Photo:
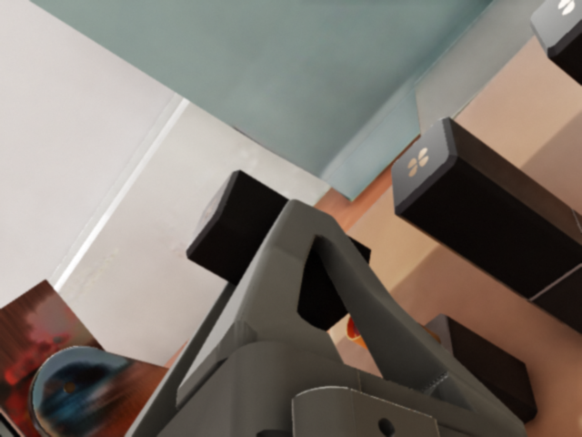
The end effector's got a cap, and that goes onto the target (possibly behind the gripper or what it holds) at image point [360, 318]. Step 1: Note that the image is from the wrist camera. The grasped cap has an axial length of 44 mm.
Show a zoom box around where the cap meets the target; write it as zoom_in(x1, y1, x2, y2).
zoom_in(140, 110, 430, 400)
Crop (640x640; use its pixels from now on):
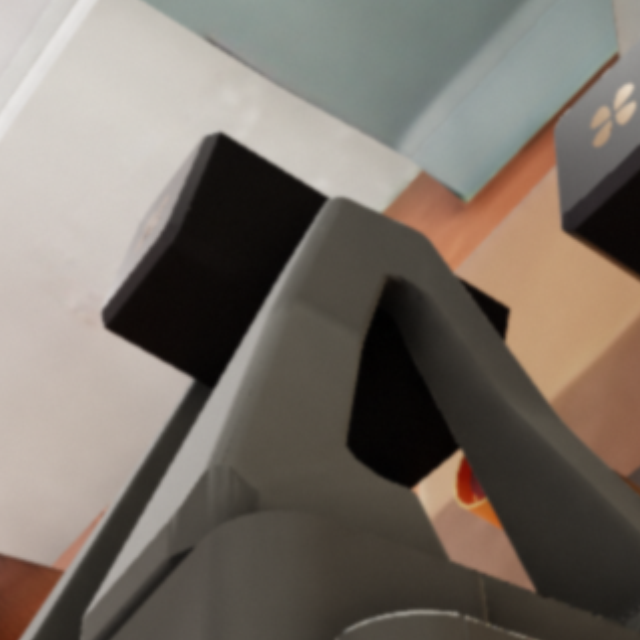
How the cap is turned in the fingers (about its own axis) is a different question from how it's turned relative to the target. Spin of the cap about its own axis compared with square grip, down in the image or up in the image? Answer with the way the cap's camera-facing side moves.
down
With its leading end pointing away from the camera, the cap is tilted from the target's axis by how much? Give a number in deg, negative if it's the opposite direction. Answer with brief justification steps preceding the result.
Leading end at [453, 400]
30 mm back along its center line: [251, 281]
If it were straight, that would be at [256, 283]
The difference has a component of 6.0 px away from the camera
At about 2.32 px/mm, that's 6.0 / 2.32 = 2.6 mm
Its rear end leans asin(2.6 / 30) = 5° that way, so its leading end points towards the camera
Answer: -5
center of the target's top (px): [486, 460]
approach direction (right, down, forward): [0.81, 0.50, 0.31]
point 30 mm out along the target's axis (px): [292, 348]
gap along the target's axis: 8.0 mm
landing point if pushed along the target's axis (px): [503, 429]
